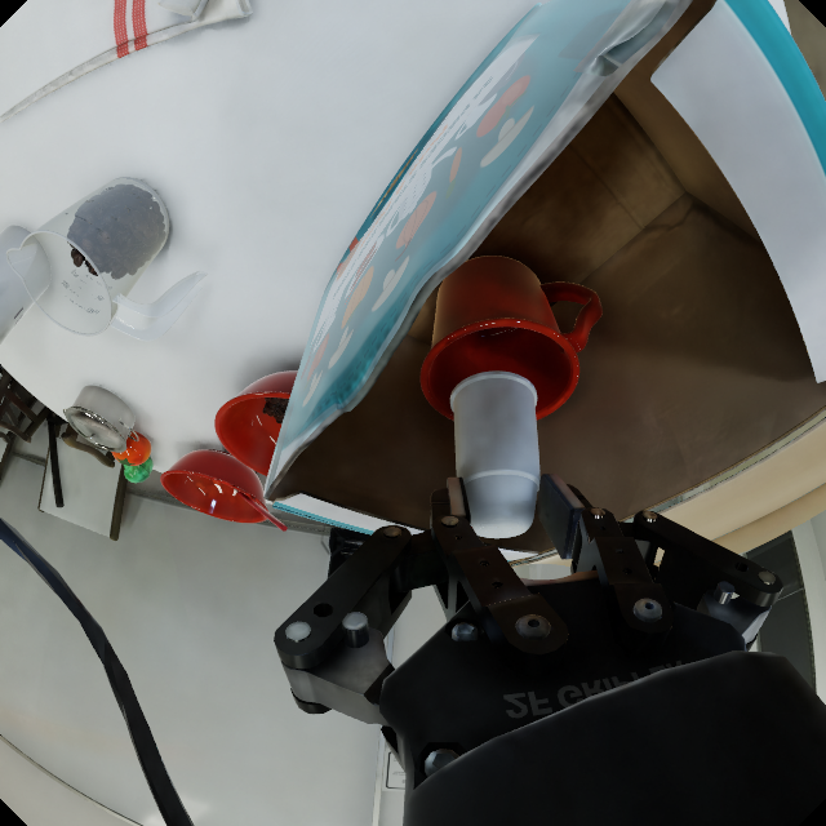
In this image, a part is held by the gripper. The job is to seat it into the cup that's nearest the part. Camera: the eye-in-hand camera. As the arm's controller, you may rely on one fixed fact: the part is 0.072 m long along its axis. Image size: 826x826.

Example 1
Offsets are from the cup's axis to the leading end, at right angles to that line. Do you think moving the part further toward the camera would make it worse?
Yes
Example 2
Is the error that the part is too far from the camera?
No
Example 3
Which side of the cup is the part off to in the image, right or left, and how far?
Left, 4.8 mm
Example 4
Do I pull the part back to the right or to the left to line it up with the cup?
right
